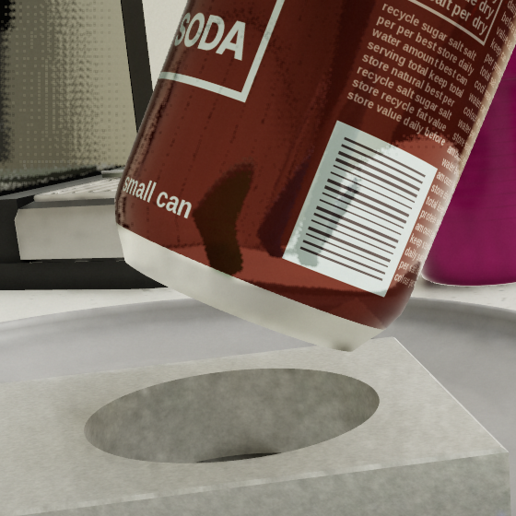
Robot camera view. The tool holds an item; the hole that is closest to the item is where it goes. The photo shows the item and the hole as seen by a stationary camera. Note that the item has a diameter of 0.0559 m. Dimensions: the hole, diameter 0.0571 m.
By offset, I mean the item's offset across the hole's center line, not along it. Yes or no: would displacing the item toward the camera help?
No
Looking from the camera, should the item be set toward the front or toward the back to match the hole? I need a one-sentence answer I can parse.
It should be set toward the back.
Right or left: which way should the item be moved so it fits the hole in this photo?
left
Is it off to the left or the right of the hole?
right
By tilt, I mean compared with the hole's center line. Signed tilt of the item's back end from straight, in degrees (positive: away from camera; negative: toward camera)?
+6°
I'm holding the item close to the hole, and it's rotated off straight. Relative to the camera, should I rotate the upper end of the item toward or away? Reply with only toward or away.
toward
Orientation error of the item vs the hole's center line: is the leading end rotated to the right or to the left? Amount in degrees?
28 deg left
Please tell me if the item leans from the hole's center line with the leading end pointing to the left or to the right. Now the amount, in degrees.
28 deg left
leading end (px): [239, 305]
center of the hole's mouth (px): [231, 409]
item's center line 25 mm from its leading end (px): [290, 176]
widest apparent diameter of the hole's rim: 297 px
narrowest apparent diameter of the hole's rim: 89 px
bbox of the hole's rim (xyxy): [83, 368, 379, 462]
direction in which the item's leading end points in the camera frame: [-0.37, 0.92, 0.12]
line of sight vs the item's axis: 85 deg
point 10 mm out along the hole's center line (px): [226, 360]
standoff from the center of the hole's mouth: 22 mm
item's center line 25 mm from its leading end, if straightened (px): [225, 167]
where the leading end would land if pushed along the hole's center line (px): [251, 419]
